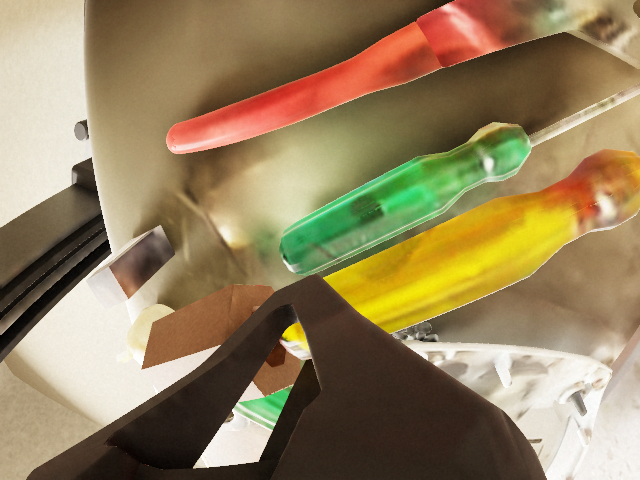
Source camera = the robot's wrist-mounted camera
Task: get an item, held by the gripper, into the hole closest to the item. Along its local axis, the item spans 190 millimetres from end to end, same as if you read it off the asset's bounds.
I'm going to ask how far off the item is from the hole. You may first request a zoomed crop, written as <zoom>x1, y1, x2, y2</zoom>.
<zoom>220, 150, 550, 480</zoom>
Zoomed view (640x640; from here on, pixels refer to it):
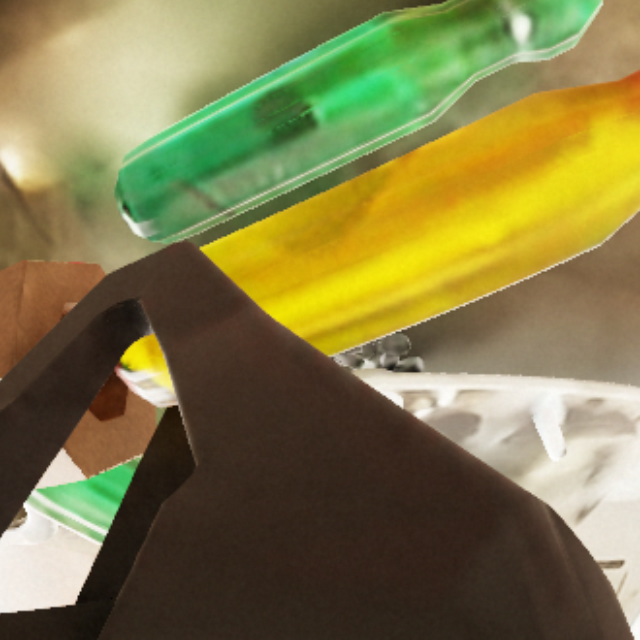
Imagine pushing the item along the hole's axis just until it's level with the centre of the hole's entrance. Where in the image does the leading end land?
[75, 370]
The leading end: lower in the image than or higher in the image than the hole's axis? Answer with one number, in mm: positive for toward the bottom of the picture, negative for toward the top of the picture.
0
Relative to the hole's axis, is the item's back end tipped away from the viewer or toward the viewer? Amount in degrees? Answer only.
Toward, 1°
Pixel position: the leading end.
[127, 352]
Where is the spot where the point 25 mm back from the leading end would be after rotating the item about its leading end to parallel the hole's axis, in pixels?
[270, 300]
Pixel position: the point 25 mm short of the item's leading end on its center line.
[270, 300]
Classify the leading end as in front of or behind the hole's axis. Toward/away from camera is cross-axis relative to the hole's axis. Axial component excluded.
In front
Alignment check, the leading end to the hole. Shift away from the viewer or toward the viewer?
Away
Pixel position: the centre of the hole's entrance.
[94, 360]
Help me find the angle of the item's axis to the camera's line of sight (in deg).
57°
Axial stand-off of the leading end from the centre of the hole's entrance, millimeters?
11 mm
